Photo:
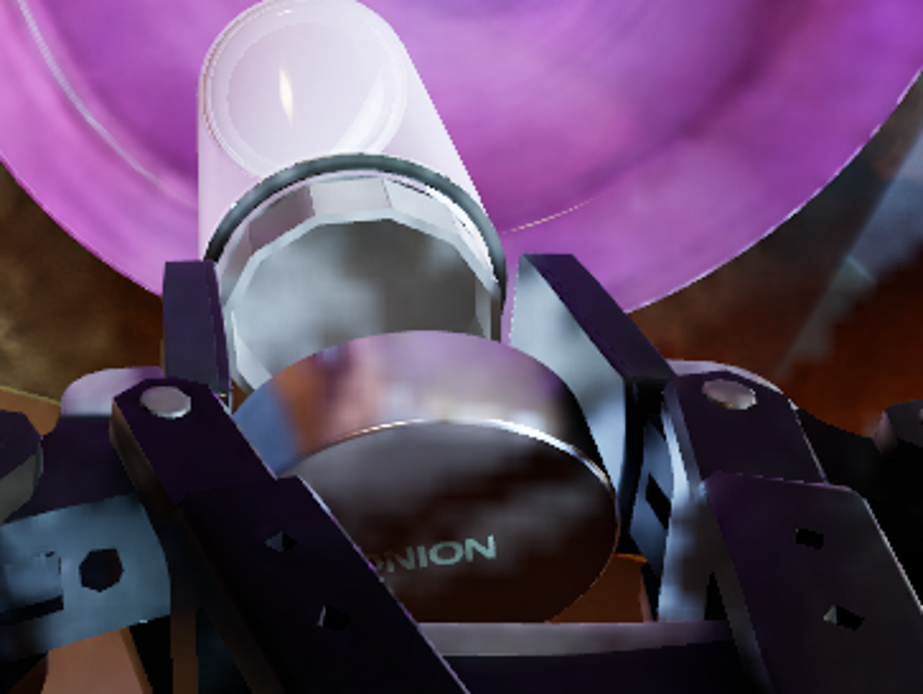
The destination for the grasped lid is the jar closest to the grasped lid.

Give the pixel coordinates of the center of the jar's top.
(362, 332)

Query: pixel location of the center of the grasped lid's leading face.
(397, 461)

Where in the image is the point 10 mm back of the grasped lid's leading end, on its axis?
(415, 533)

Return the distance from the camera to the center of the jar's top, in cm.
16.4 cm

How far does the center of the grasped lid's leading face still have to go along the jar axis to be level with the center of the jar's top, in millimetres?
21.1 mm

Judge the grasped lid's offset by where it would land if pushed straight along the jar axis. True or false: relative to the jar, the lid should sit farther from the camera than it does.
False

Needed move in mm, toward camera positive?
4.4 mm

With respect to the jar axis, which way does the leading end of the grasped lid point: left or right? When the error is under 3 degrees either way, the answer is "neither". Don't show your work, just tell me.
neither

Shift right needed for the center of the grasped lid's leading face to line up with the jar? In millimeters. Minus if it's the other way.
-0.6

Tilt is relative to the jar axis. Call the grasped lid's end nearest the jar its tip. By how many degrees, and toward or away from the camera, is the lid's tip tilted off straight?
12 degrees, toward the camera.
